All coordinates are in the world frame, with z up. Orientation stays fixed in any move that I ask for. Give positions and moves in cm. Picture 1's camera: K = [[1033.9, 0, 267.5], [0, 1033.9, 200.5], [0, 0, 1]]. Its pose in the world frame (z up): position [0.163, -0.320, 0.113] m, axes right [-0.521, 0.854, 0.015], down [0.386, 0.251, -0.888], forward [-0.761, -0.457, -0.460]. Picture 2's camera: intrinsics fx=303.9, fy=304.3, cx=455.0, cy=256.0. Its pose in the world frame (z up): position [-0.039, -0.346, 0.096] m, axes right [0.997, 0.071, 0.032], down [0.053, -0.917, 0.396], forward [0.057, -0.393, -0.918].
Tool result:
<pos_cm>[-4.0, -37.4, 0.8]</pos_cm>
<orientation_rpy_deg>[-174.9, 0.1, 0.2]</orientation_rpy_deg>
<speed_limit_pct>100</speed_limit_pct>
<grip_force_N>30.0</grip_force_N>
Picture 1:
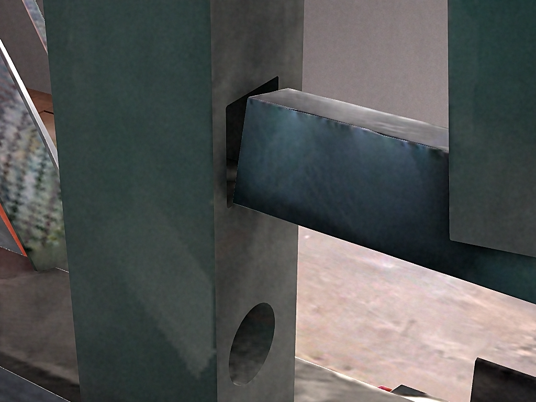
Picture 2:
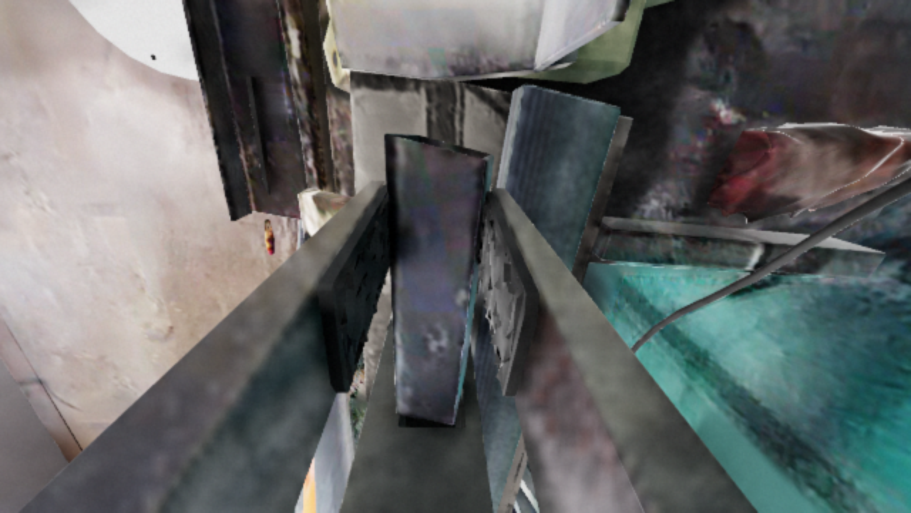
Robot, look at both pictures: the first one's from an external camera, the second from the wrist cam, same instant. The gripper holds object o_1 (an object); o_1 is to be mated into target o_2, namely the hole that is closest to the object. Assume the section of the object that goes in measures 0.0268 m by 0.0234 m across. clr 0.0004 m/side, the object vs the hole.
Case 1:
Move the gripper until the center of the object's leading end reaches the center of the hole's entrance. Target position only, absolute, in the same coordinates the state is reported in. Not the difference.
[-4.0, -37.6, 0.8]
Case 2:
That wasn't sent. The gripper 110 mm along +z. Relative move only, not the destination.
[0.0, 0.0, 11.0]
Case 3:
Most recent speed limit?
100%
